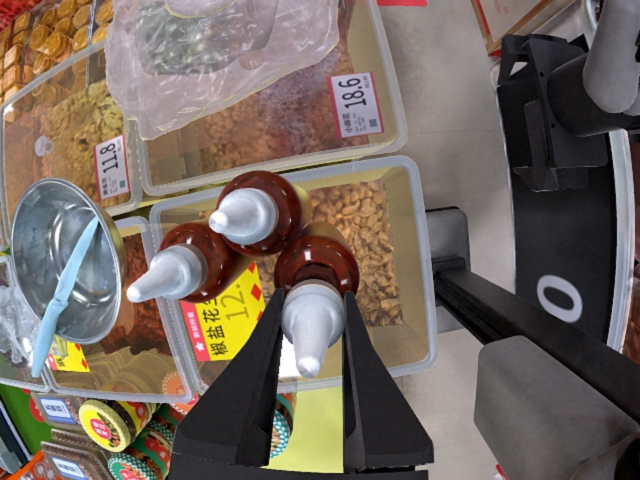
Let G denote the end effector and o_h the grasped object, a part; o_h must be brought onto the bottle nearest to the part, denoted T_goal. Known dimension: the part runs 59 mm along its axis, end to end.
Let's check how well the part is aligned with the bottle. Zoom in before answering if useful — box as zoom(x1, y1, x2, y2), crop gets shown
zoom(260, 240, 410, 390)
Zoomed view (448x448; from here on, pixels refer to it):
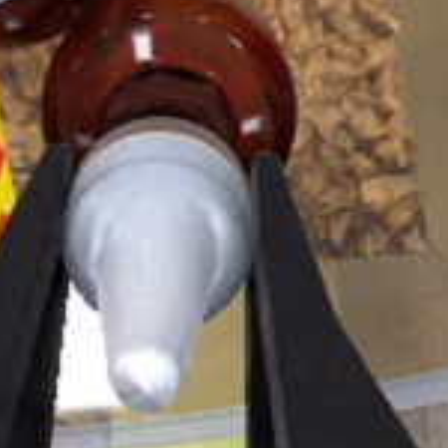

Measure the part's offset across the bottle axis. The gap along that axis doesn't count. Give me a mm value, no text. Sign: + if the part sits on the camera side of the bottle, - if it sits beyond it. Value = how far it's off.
-5.3

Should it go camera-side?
Yes.

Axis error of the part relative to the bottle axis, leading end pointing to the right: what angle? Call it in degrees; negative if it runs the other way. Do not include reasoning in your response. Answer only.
-1

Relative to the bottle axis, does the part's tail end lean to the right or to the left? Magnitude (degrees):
1° right
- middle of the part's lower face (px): [161, 200]
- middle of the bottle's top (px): [162, 163]
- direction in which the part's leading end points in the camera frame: [0.01, -0.13, 0.99]
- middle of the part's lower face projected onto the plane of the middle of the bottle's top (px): [161, 194]
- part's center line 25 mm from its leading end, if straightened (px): [153, 260]
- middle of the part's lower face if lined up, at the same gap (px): [161, 169]
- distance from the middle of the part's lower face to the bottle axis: 5.3 mm
